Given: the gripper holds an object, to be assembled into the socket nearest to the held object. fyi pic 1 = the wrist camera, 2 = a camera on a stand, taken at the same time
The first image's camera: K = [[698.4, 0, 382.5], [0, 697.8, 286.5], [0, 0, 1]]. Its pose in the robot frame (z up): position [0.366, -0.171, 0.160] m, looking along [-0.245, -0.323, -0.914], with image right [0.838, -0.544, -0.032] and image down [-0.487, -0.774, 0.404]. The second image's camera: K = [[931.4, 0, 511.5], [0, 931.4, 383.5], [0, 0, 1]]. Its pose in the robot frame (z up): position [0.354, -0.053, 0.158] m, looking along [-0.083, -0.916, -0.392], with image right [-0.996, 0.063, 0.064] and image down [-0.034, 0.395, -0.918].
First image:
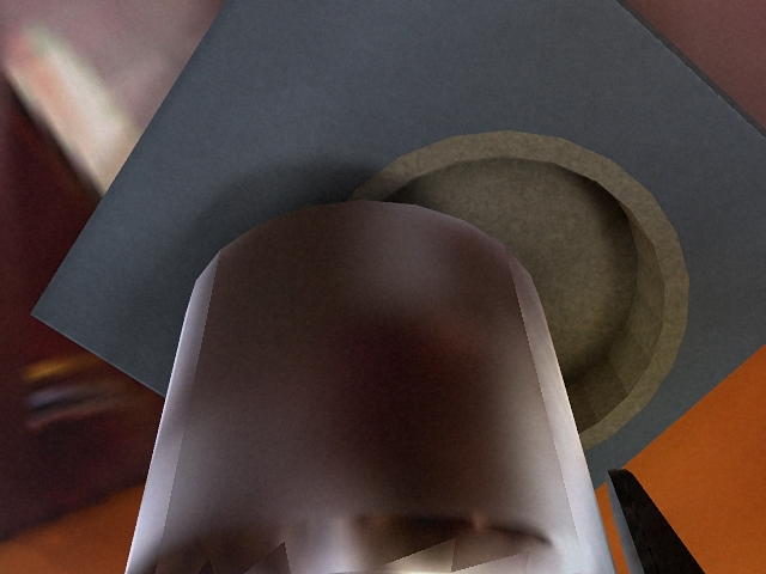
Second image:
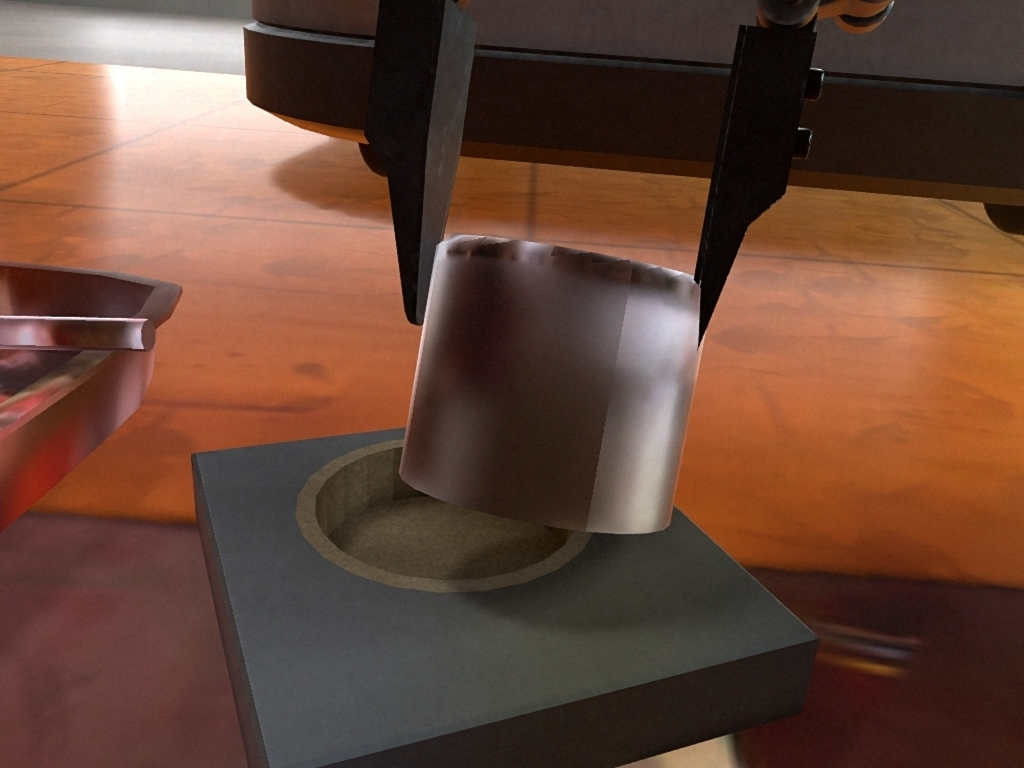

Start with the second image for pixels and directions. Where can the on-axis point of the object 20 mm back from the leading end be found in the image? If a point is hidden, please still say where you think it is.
(552, 393)
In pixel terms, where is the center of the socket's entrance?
(447, 503)
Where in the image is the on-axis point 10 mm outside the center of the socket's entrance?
(449, 460)
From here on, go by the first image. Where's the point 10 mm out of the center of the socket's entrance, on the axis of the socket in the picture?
(500, 351)
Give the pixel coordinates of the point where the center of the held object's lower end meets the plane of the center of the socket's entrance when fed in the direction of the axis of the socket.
(369, 314)
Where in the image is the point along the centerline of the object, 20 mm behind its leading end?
(367, 456)
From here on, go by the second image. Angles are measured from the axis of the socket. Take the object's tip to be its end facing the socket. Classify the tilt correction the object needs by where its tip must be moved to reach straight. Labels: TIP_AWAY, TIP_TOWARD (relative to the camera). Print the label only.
TIP_AWAY
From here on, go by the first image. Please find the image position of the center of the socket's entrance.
(493, 321)
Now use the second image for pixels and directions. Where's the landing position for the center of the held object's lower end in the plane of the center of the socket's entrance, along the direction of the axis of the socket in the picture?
(530, 535)
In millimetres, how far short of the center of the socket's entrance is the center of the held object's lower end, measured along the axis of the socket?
9.3 mm
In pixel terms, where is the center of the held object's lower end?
(533, 494)
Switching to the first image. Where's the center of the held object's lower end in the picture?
(365, 341)
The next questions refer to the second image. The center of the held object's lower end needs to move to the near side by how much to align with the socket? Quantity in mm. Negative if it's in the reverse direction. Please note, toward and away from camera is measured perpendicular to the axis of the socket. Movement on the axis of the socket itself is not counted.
-10.5
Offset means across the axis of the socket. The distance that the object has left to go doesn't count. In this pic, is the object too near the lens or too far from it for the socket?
Too near
